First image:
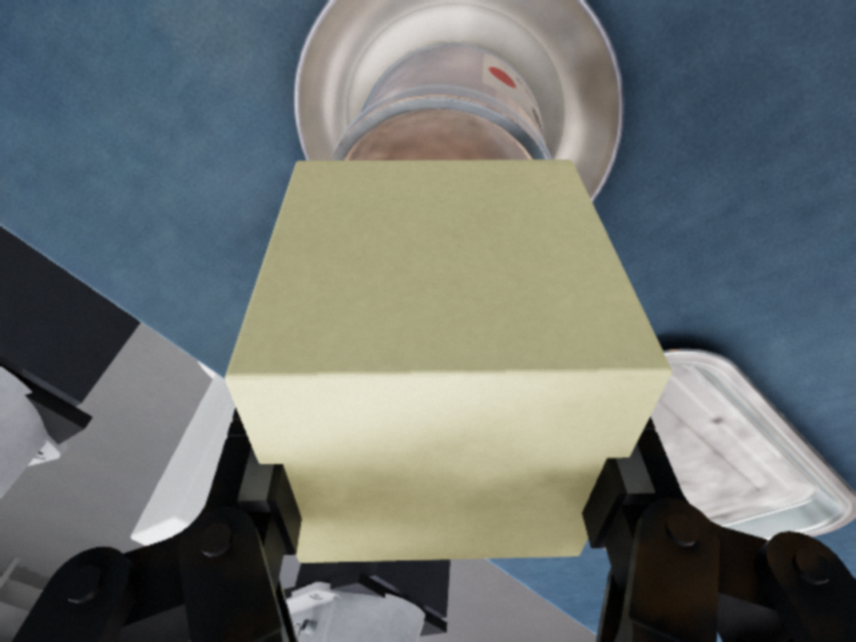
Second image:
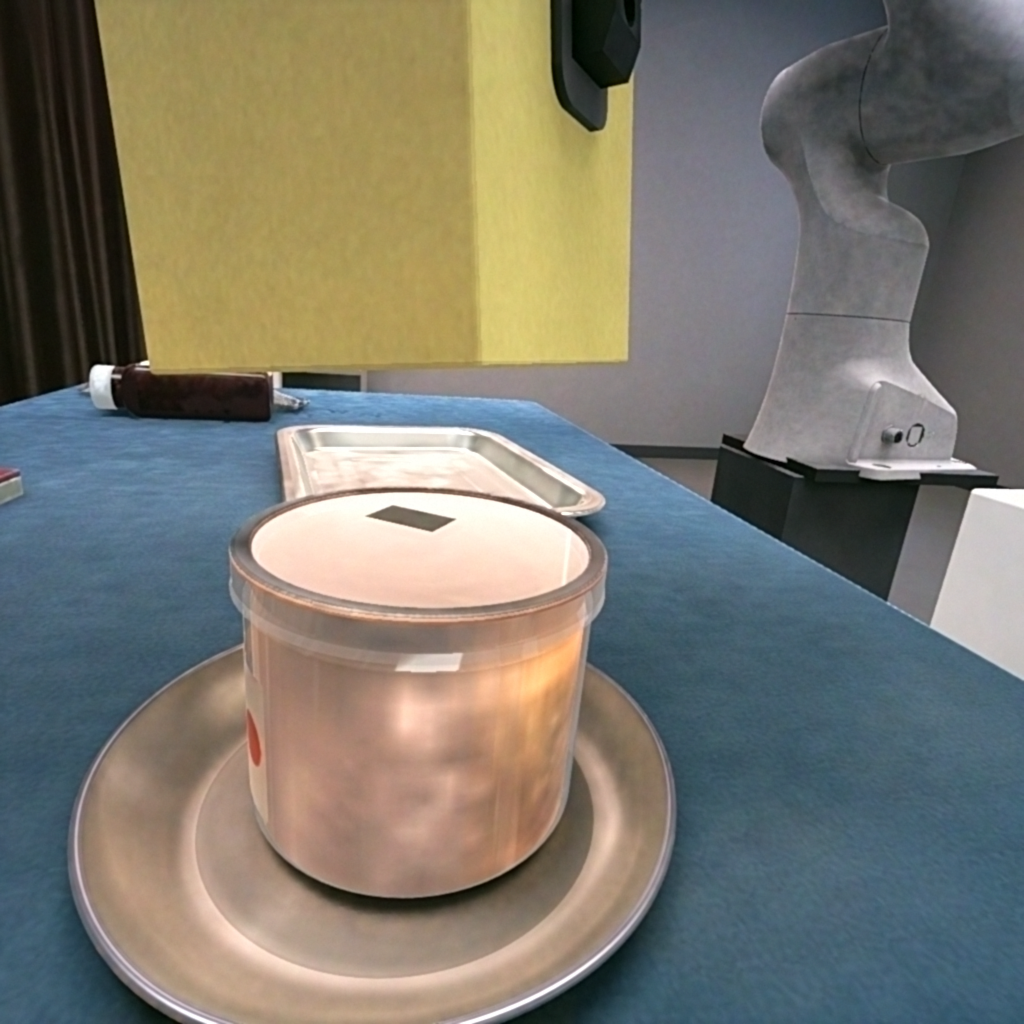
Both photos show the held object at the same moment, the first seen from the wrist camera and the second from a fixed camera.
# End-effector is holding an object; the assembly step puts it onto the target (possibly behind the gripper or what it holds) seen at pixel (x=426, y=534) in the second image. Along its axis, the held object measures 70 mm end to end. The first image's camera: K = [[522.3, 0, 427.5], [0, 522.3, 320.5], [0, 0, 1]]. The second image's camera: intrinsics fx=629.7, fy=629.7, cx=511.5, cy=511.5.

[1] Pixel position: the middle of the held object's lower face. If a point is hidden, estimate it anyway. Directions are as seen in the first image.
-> (432, 269)
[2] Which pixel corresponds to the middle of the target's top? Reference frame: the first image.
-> (438, 215)
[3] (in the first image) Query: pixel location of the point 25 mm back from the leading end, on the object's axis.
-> (436, 329)
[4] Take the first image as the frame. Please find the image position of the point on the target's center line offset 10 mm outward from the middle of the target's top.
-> (436, 231)
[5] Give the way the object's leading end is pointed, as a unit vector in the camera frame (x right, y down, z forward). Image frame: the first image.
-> [-0.03, -0.69, 0.72]
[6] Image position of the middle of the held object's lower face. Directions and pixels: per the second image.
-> (417, 368)
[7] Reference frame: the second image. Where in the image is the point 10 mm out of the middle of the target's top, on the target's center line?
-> (428, 492)
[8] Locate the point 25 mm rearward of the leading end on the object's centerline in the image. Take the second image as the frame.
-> (409, 238)
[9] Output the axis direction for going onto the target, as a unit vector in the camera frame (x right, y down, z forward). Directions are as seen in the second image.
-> [-0.08, 0.95, 0.30]
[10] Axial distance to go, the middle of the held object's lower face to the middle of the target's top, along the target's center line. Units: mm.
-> 37.3 mm
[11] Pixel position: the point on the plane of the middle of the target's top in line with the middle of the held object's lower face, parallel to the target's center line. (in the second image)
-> (410, 538)
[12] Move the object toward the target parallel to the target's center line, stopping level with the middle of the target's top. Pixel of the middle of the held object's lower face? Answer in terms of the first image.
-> (442, 204)
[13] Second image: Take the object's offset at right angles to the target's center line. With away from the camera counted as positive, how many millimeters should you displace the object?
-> 3.1 mm
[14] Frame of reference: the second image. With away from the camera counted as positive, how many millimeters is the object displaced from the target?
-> -3.1 mm
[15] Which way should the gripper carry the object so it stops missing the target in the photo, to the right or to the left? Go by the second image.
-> It should carry it to the right.
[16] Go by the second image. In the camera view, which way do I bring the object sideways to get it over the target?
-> To the right
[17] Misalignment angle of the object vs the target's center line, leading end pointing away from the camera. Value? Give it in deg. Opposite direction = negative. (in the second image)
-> -4.7
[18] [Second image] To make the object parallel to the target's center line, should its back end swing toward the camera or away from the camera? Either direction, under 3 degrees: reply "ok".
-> toward
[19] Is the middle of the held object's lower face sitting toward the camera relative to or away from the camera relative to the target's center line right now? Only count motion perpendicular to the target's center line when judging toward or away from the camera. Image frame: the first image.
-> toward
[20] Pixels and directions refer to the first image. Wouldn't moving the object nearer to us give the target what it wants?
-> No
